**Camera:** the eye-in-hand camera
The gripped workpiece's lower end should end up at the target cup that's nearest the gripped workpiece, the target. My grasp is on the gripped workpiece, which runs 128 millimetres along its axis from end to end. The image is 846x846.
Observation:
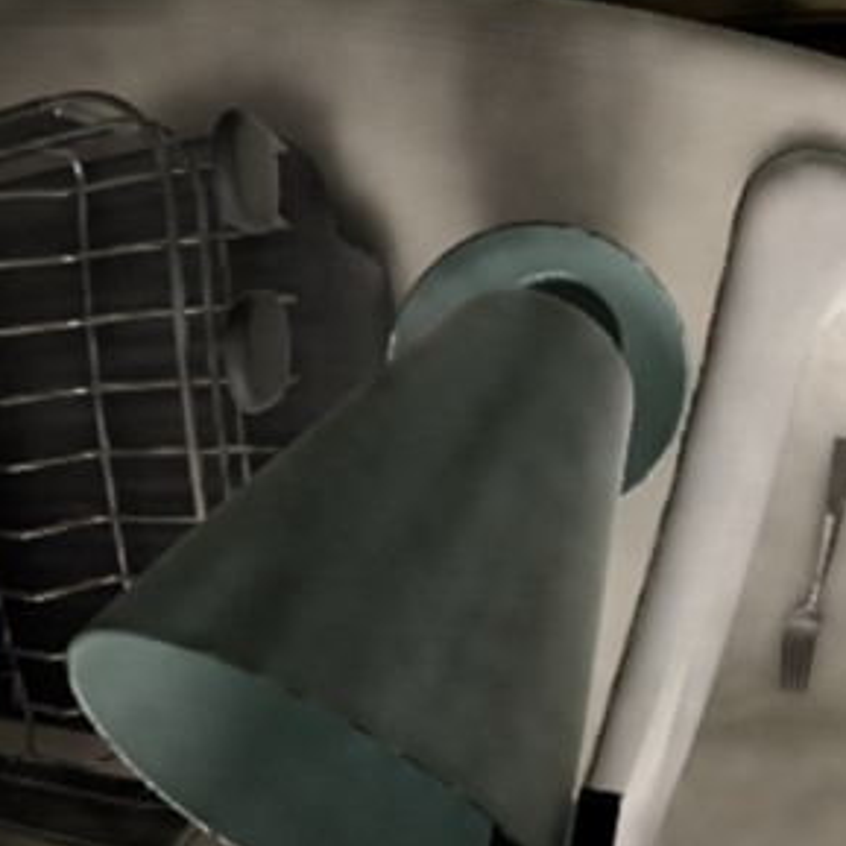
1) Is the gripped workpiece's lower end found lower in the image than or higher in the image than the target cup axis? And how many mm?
higher, 1 mm
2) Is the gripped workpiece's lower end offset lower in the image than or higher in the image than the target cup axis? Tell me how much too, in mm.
higher, 1 mm
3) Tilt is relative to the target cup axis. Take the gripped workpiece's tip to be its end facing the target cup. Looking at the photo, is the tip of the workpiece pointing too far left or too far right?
It's pointing too far right.
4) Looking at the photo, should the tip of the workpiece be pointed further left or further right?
It should be pointed further left.
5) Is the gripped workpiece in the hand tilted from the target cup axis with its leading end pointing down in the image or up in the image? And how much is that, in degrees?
up, 26°
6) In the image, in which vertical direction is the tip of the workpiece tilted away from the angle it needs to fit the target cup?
Up
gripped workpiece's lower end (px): (528, 380)
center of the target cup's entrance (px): (536, 376)
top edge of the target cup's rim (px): (537, 225)
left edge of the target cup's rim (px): (390, 374)
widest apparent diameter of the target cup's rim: 296 px
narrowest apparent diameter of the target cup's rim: 290 px
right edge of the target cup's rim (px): (686, 379)
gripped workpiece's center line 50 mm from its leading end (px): (458, 504)
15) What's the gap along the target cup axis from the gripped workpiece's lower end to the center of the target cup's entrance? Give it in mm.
Unclear when looking along the axis: about 8 to 33 mm. A side view would settle it.
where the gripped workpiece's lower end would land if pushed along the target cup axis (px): (533, 372)
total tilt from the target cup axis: 30°
